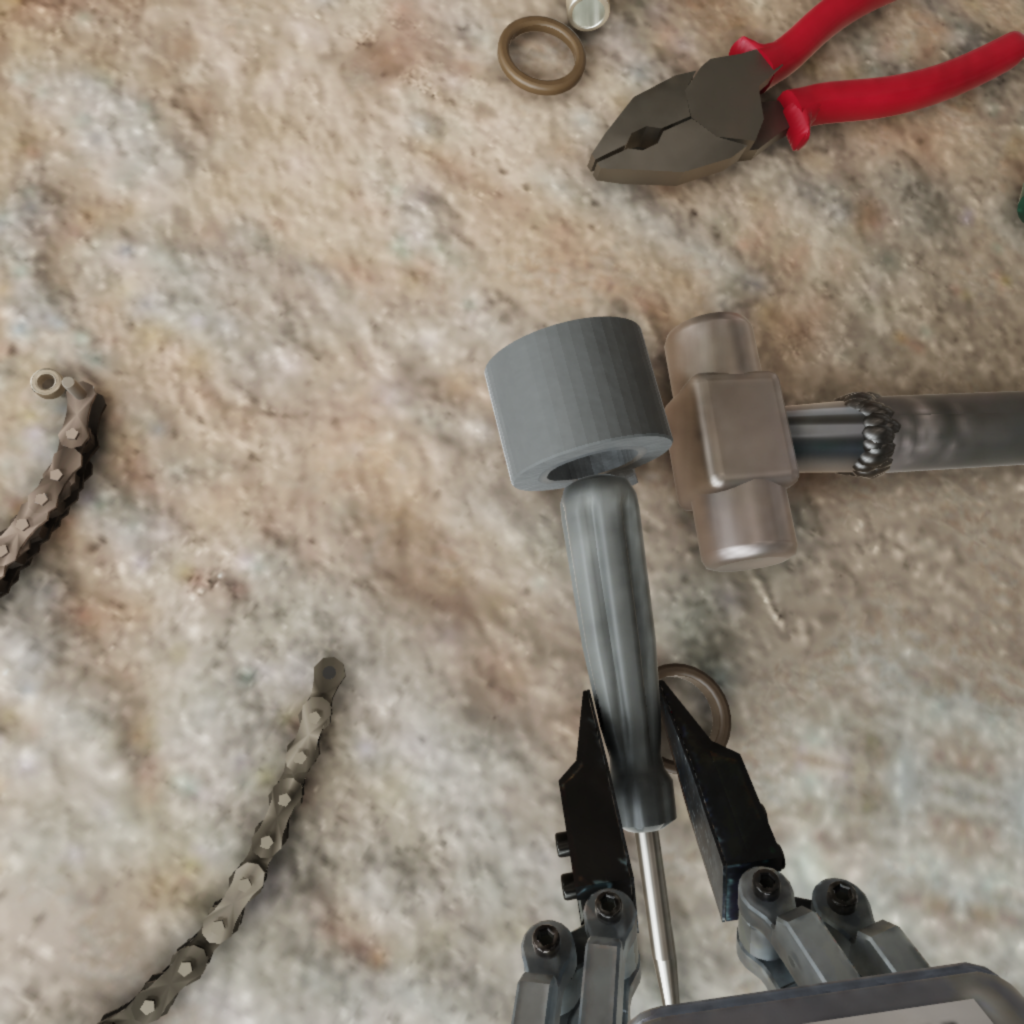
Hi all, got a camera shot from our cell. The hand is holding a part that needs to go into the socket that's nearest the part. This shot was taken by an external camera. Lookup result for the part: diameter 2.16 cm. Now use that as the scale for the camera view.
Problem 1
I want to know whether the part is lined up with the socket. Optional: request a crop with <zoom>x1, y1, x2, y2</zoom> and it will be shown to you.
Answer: <zoom>390, 390, 790, 790</zoom>
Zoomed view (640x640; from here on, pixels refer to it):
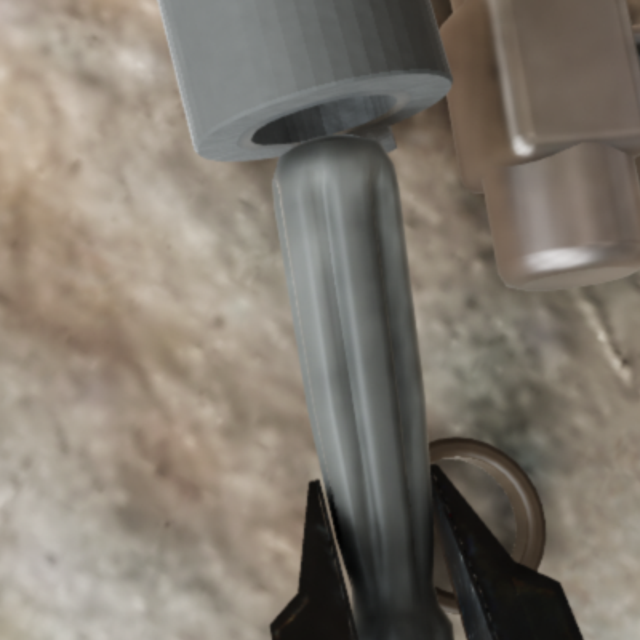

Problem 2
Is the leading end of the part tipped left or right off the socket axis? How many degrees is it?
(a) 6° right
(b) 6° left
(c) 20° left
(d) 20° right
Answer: a

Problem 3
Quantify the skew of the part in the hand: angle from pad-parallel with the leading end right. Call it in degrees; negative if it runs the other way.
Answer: 2

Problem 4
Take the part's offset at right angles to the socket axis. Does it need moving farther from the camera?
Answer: No.
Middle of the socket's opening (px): [323, 121]
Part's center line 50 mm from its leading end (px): [370, 433]
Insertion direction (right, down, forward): [-0.23, -0.96, 0.18]
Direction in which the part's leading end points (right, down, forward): [-0.12, -0.98, 0.18]
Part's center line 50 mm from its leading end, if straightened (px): [404, 427]
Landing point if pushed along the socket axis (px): [324, 126]
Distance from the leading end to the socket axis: 4.7 mm
